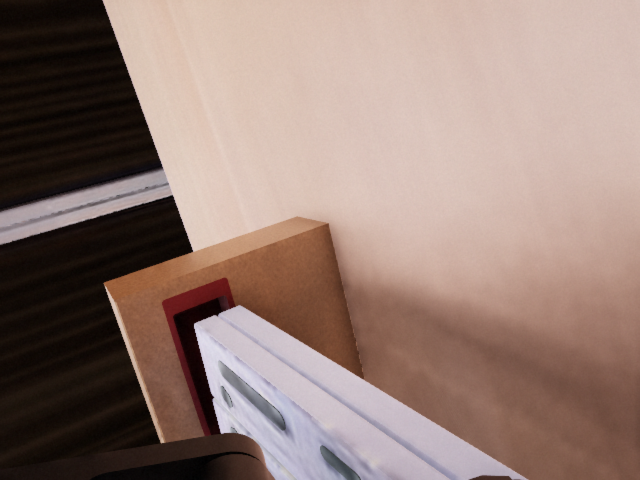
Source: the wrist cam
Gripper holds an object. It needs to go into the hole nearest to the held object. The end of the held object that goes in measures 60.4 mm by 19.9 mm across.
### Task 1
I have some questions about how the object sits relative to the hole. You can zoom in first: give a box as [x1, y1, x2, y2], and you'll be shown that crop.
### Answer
[150, 200, 430, 480]
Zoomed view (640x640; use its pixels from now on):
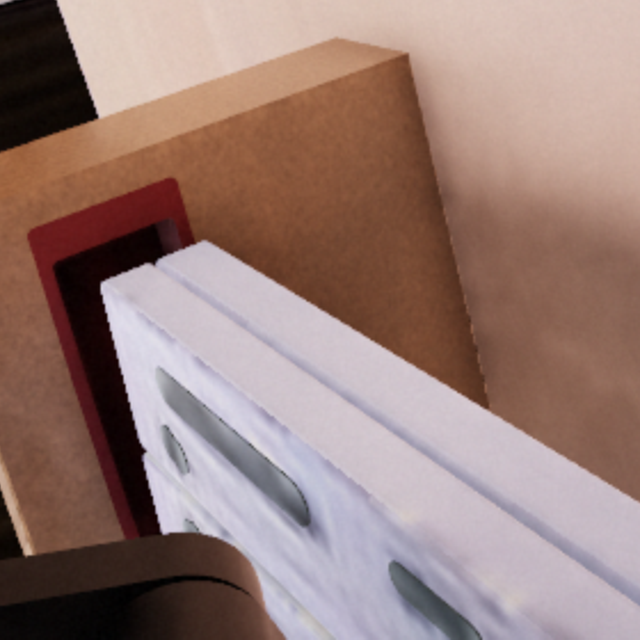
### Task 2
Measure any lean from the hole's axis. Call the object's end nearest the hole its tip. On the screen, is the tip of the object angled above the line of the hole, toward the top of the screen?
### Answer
Yes
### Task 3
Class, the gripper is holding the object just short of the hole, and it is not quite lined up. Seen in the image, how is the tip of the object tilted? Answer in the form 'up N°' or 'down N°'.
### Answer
up 2.9°
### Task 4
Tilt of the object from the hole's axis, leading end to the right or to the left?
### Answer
Left
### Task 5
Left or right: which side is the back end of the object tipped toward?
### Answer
Right
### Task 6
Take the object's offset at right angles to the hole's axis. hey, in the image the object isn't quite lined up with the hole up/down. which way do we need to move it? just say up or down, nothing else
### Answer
up
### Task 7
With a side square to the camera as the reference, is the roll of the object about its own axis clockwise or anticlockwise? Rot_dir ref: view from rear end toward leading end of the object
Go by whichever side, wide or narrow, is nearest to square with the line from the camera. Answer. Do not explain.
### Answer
Clockwise
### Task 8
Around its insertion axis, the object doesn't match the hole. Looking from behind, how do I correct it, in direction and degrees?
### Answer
Counter-clockwise by 2.3°
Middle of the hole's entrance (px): (163, 403)
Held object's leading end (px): (189, 416)
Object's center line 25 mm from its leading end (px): (259, 478)
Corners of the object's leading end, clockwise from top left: (96, 280), (205, 236), (270, 535), (173, 588)
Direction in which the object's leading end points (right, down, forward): [-0.56, -0.17, 0.81]
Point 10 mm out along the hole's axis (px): (181, 424)
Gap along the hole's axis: 5.0 mm
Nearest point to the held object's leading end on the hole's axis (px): (172, 413)
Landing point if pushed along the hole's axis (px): (179, 405)
